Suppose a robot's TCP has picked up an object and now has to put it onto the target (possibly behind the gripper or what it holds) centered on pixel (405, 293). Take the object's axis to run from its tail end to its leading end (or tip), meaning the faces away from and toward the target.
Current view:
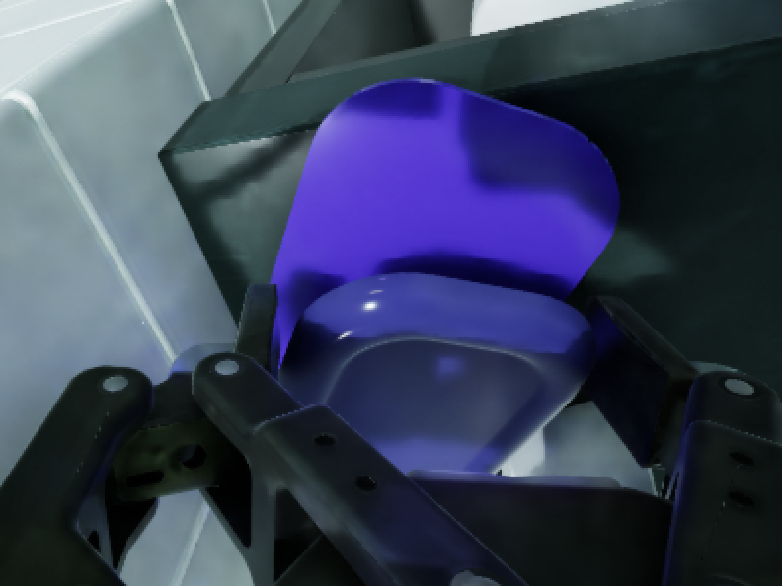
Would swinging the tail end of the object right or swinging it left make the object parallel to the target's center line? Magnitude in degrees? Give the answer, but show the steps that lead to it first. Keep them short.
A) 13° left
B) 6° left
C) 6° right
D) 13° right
Leading end at (395, 418)
10 mm back along its center line: (398, 453)
If it were straight, that would be at (390, 449)
The difference has a component of 8.9 px right
At about 4.03 px/mm, that's 8.9 / 4.03 = 2.2 mm
Its tail end leans asin(2.2 / 10) = 13° that way, so its leading end points left
=> A
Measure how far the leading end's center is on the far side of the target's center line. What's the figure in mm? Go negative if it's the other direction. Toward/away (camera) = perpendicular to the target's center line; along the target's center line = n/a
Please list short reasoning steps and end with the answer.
Leading end at (395, 418), target at (405, 293)
Gap along the axis ≈ 17.4 mm
Pushed straight on, it lands at (403, 370)
Its miss has a component of 75.7 px away from the camera
Scale that way ≈ 2.62 px/mm
Offset = 75.7 / 2.62 = 28.9 mm
=> 28.9
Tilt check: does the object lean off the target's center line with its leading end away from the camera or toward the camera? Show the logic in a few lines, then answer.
If it were straight, the object would be seen about 52° from end-on
It's seen about 60° from end-on
Its tail end leans 60 - 52 = 8° away from the camera, so its leading end points toward the camera
=> Toward
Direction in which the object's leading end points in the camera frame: [0.05, -0.72, 0.69]
